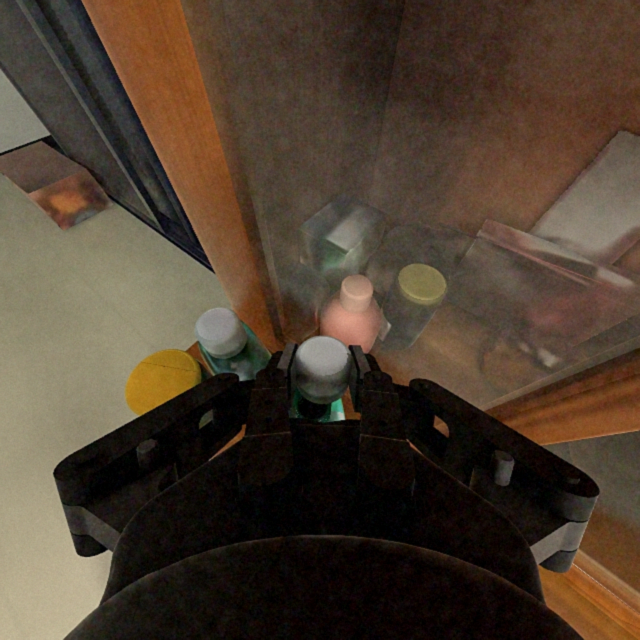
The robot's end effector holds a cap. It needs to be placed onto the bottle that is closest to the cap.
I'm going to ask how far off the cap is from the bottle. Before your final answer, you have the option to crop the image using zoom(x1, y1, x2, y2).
zoom(260, 330, 380, 450)
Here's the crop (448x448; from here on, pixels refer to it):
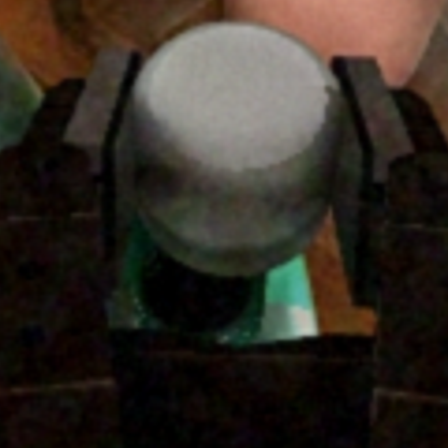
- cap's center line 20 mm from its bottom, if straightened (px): (236, 139)
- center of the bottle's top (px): (198, 274)

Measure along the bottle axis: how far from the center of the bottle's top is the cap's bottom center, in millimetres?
Unclear when looking along the axis: roughly 0 to 16 mm. A look from the side would settle it.
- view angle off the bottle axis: 14°
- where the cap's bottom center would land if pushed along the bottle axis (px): (232, 200)

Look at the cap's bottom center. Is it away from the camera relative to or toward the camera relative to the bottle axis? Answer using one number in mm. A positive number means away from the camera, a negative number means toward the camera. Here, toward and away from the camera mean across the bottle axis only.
12

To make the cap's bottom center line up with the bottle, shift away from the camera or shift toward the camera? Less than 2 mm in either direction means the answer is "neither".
toward
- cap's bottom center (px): (233, 185)

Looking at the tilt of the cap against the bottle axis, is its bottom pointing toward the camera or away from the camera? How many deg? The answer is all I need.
toward, 13°

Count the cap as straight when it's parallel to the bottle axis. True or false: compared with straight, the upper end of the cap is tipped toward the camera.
False
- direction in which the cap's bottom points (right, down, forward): [-0.03, 0.70, 0.71]
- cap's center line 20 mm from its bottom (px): (237, 110)
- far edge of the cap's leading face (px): (233, 105)
